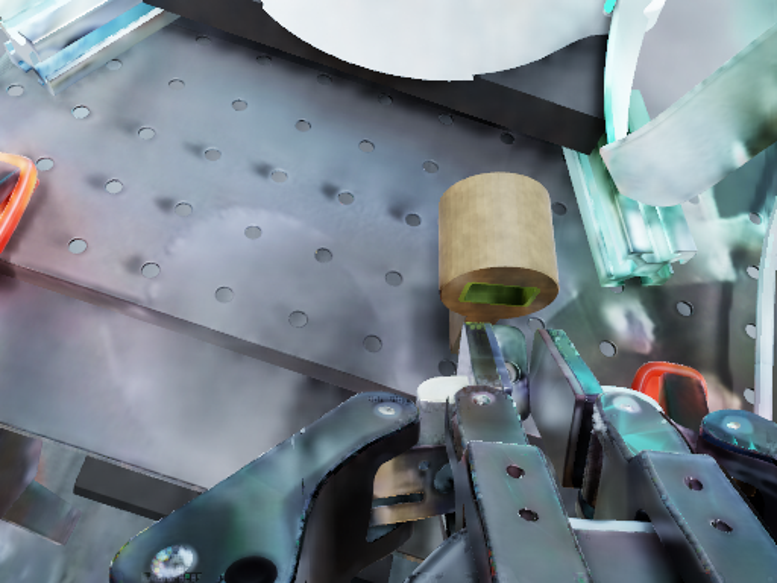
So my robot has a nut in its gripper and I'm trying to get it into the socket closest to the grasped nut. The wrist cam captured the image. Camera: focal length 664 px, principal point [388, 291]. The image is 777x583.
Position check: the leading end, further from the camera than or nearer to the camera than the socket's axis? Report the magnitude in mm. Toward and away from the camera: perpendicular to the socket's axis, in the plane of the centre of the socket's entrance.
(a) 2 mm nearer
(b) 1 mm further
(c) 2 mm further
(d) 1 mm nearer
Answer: c

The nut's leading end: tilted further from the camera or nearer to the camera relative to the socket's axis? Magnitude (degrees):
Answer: 6° nearer
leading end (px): [500, 327]
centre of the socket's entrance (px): [498, 295]
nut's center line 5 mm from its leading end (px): [501, 345]
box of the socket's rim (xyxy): [462, 283, 536, 306]
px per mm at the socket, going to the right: 3.8
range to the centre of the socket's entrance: 18.1 cm
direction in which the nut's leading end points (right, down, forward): [0.00, -0.93, 0.37]

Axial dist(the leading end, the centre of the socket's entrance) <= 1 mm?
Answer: no
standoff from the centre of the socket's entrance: 9 mm
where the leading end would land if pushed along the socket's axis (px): [499, 298]
